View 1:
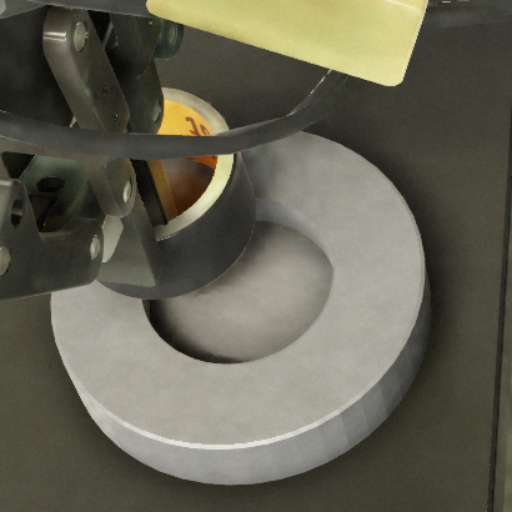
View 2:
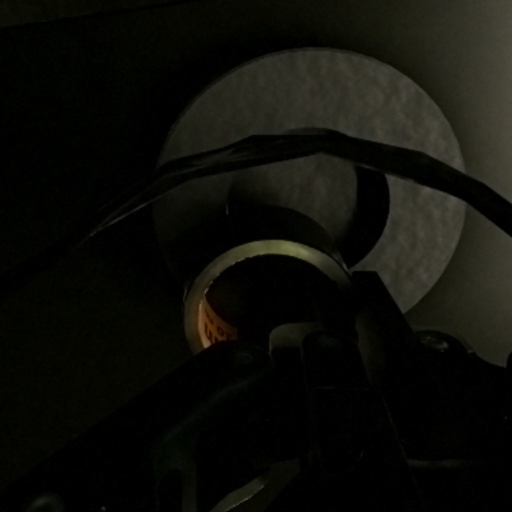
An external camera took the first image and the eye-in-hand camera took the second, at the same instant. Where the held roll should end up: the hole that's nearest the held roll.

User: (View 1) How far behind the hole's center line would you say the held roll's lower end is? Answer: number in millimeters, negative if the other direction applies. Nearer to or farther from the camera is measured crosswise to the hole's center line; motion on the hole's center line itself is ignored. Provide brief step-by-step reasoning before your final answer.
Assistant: View 1: leading end at [164, 220], hole at [235, 278]
View 2: leading end at [263, 277], hole at [307, 207]
Let g be the gap along the axis, d the offset away from view 1's camera, and s the offset to the right in view 1
s ≈ -12.0 mm
In view 1 it looks 19.2 mm out along the axis: 0.56 g + 0.83 d + 0.02 s = 19.2
In view 2 it looks -20.3 mm across the axis (right is positive): -0.99 d - 0.14 s = -20.3
Solving: g = 1.8 mm, d = 22.2 mm
Answer: 22.2
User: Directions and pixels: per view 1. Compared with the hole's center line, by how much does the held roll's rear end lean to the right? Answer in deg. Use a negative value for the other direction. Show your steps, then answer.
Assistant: Leading end at [164, 220]
10 mm back along its center line: [155, 198]
If it were straight, that would be at [156, 198]
The difference has a component of 0.8 px to the left
At about 4.07 px/mm, that's 0.8 / 4.07 = 0.2 mm
Its rear end leans asin(0.2 / 10) = 1° that way, so its leading end points to the right
Answer: -1
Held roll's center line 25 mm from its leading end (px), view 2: [268, 319]
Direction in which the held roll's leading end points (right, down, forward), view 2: [0.04, -0.28, 0.96]
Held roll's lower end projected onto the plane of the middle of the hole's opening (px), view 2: [263, 275]
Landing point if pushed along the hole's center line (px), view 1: [166, 224]
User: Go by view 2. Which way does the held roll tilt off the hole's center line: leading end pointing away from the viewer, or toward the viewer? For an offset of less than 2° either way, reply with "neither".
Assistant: neither
